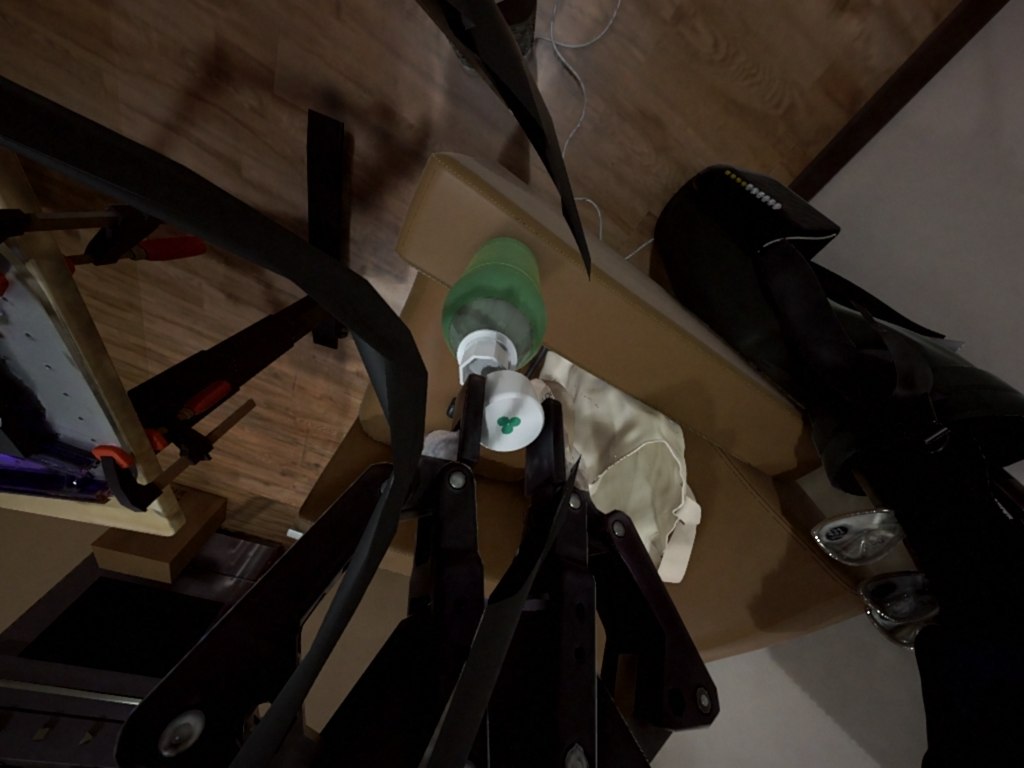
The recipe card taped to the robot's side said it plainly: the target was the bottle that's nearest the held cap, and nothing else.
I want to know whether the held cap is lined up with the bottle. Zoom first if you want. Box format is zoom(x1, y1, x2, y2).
zoom(440, 280, 610, 450)
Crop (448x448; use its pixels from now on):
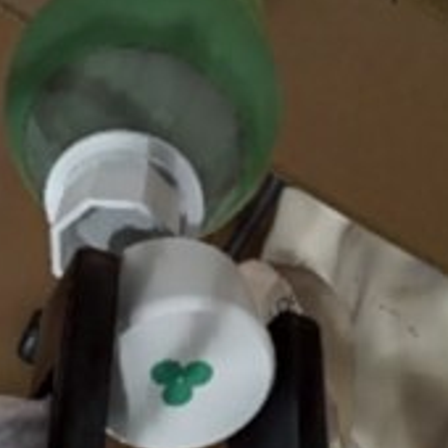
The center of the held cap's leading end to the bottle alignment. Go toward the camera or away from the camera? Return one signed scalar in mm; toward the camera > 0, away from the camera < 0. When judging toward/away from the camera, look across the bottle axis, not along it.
1
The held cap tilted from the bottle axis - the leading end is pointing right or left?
left
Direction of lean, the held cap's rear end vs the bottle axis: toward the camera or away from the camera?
toward
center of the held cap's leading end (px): (165, 314)
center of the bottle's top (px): (113, 255)
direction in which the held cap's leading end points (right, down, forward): [-0.16, -0.52, 0.84]
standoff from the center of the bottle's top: 14 mm
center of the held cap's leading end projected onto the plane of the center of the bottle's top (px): (169, 268)
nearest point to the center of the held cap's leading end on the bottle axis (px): (105, 300)
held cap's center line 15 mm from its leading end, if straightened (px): (160, 372)
